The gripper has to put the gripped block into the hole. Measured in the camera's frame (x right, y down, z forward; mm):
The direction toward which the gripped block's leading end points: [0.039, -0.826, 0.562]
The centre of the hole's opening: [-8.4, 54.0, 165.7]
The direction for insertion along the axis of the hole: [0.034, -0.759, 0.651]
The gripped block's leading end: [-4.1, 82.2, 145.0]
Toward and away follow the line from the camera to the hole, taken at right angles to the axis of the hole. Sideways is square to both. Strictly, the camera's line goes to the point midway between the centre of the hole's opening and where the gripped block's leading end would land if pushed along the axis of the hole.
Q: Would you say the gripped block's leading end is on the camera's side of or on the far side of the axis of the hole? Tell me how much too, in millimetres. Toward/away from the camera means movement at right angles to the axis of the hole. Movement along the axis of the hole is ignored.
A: 2.3 mm to the far side

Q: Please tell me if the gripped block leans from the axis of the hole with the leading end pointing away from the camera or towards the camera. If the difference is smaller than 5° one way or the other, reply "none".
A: towards

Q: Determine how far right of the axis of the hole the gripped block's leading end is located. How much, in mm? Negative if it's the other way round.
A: +5.5
